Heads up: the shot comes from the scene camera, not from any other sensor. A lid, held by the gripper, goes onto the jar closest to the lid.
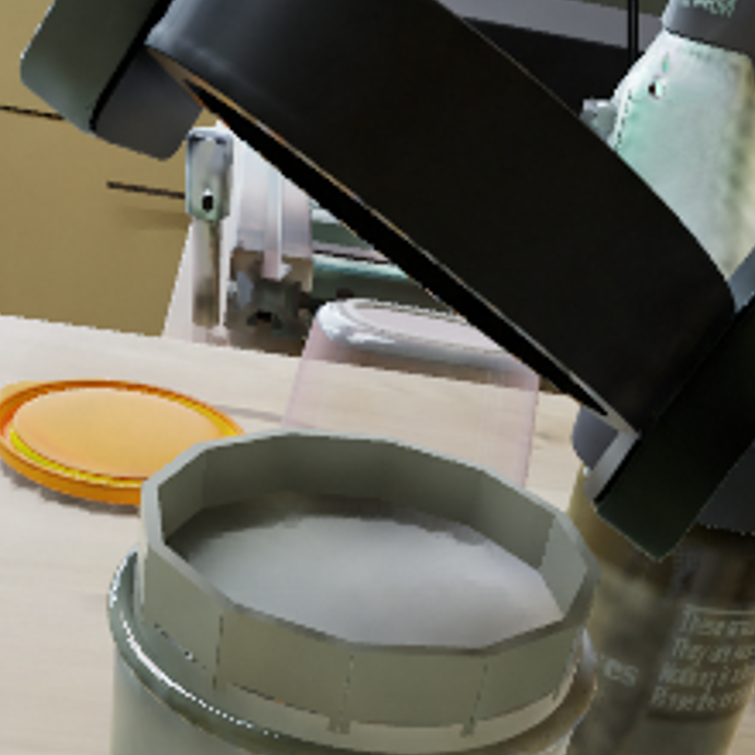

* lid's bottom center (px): (402, 257)
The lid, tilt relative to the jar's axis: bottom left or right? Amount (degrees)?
left, 26°
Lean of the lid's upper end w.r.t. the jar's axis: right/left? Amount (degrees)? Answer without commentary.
right, 26°
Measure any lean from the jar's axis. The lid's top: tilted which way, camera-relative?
Away from the camera.
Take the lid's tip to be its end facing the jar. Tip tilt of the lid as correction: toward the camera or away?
As correction, the tip should be tilted 19° away from the camera.
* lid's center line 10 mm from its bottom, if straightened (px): (425, 128)
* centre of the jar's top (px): (373, 526)
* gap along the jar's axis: 25 mm
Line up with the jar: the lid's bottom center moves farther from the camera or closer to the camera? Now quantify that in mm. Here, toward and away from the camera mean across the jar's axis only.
farther, 1 mm
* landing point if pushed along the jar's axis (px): (354, 526)
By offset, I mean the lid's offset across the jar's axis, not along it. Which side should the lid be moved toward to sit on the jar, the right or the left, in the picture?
right
